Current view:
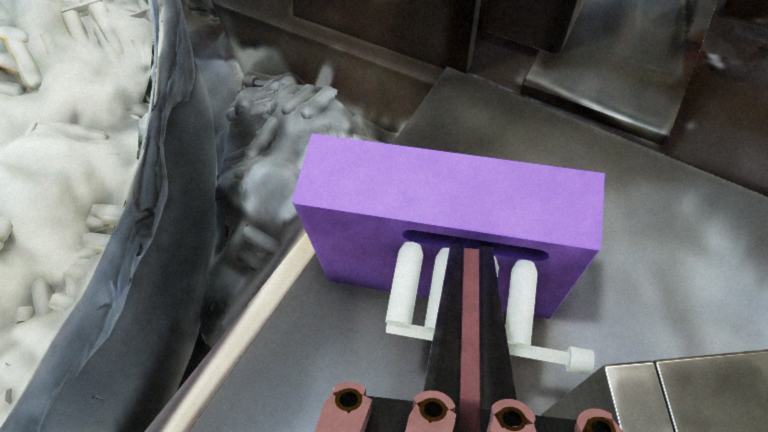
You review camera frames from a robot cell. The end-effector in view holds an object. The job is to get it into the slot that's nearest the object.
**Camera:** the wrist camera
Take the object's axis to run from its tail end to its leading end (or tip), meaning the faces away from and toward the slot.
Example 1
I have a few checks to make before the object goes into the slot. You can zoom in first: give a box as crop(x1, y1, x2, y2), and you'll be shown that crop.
crop(330, 100, 650, 420)
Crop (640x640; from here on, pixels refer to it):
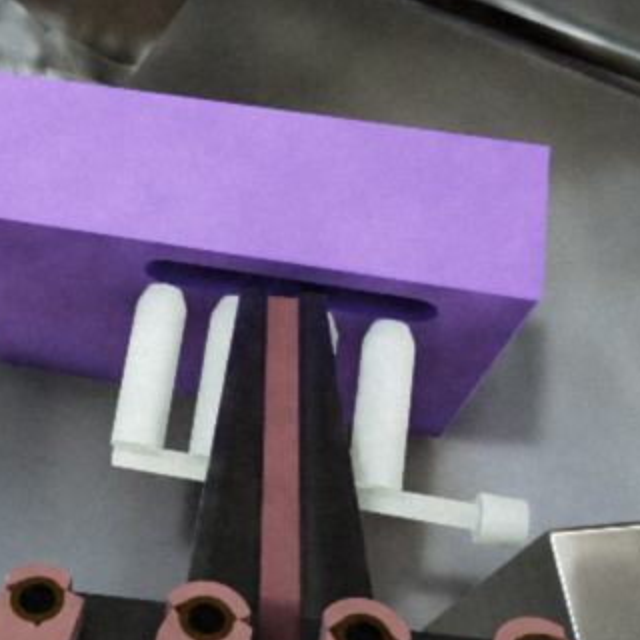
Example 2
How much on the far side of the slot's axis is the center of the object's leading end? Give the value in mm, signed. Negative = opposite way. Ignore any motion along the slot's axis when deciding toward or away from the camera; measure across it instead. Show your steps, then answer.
Leading end at (276, 307), slot at (288, 291)
Gap along the axis ≈ 0.6 mm
Pushed straight in, it lands at (276, 304)
Its miss has a component of 15.0 px away from the camera
Scale that way ≈ 2.26 px/mm
Offset = 15.0 / 2.26 = 6.6 mm
=> 6.6
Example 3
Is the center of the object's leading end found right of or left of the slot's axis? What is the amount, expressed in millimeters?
1.5 mm left
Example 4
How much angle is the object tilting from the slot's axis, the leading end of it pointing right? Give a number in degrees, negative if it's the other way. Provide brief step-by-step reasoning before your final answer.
Leading end at (276, 307)
10 mm back along its center line: (268, 363)
If it were straight, that would be at (268, 362)
The difference has a component of 0.3 px right
At about 5.98 px/mm, that's 0.3 / 5.98 = 0.1 mm
Its tail end leans asin(0.1 / 10) = 1° that way, so its leading end points left
=> -1
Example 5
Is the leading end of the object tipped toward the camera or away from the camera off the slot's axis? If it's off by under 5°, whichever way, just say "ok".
ok
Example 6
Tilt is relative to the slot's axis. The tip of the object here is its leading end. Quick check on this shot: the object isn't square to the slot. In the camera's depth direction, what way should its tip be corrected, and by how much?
Away from the camera, 3°
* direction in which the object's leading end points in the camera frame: [0.19, -0.91, 0.36]
